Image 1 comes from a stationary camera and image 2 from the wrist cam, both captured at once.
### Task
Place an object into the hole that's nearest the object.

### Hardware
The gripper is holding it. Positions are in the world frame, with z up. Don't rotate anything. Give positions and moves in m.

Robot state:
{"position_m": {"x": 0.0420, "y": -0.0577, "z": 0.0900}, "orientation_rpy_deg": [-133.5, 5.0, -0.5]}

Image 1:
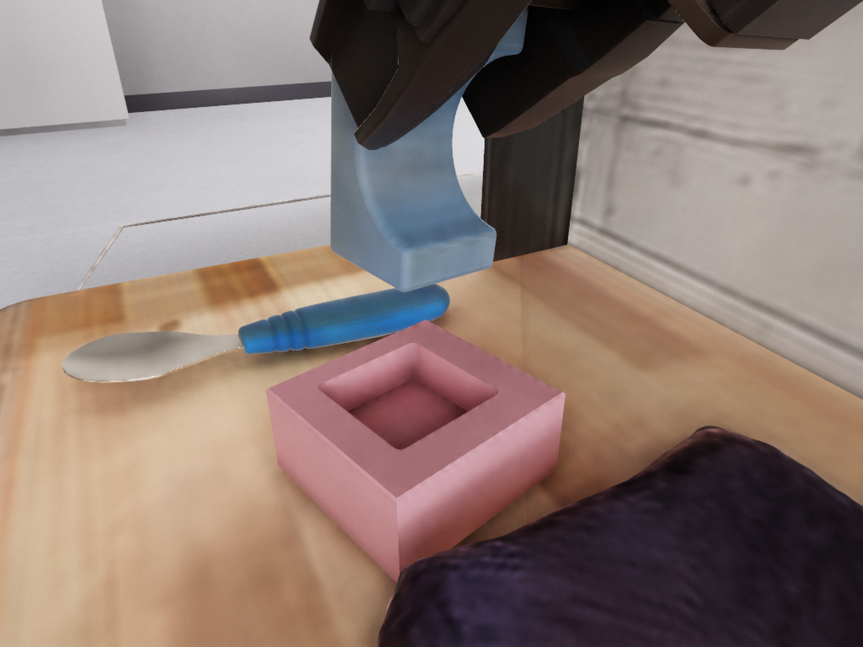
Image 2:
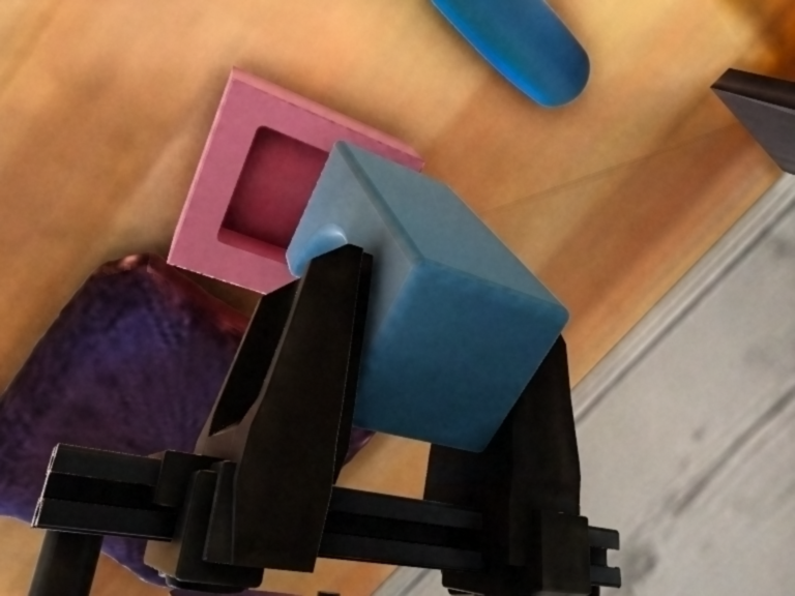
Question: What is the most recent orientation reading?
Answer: [-133.5, 5.0, -0.5]

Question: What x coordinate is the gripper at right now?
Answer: 0.0420 m

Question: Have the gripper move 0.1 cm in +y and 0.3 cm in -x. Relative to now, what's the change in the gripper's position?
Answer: {"x": -0.0030, "y": 0.0010, "z": 0.0000}
